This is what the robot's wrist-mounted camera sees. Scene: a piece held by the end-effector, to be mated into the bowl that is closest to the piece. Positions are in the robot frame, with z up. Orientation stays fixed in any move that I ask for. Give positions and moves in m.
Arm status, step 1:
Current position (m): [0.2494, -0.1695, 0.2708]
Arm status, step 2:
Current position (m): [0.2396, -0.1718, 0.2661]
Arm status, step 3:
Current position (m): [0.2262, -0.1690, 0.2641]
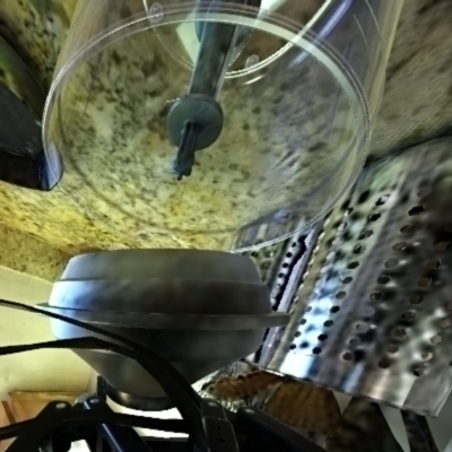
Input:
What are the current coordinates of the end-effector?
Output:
[0.2262, -0.1690, 0.2641]
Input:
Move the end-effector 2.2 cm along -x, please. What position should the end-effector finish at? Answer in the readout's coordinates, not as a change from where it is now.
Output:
[0.2042, -0.1690, 0.2641]
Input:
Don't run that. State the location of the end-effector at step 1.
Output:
[0.2494, -0.1695, 0.2708]
